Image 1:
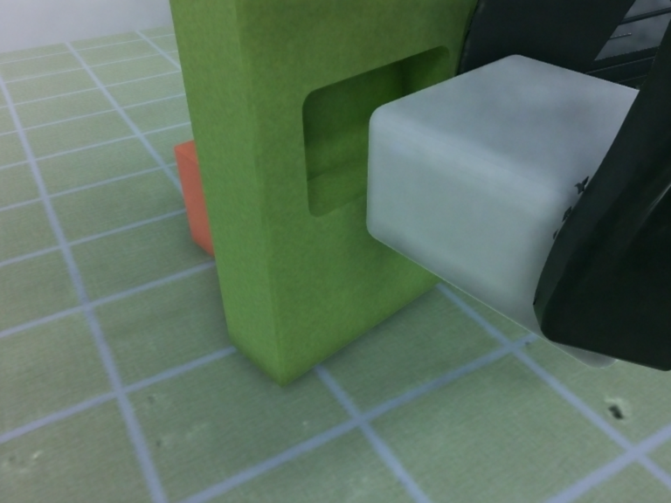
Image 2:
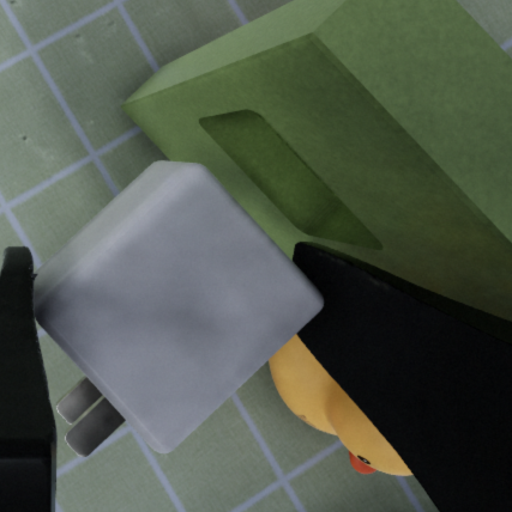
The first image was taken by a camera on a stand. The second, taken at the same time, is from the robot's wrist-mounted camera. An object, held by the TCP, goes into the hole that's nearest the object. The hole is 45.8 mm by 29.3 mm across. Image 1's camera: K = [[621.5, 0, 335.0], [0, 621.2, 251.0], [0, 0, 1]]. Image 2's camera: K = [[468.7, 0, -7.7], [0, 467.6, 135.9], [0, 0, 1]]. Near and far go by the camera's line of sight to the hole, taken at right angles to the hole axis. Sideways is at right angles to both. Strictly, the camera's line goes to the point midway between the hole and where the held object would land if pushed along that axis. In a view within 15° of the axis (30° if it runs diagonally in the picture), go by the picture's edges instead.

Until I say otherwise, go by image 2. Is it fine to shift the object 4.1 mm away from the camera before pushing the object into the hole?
Yes. It's already straight, so go ahead.
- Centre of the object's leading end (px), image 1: [437, 139]
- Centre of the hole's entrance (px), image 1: [382, 129]
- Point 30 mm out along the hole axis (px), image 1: [491, 171]
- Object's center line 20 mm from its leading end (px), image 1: [519, 174]
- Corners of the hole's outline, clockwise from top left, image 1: [300, 94], [450, 42], [442, 155], [309, 222]
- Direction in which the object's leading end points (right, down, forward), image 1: [-0.67, -0.44, 0.60]
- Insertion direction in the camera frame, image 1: [-0.67, -0.40, 0.62]
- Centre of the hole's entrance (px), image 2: [280, 178]
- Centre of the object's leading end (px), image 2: [237, 220]
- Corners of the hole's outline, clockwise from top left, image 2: [194, 119], [254, 107], [390, 252], [301, 233]
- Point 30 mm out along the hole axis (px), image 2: [200, 257]
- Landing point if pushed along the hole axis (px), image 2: [285, 173]
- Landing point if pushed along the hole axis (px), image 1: [376, 116]
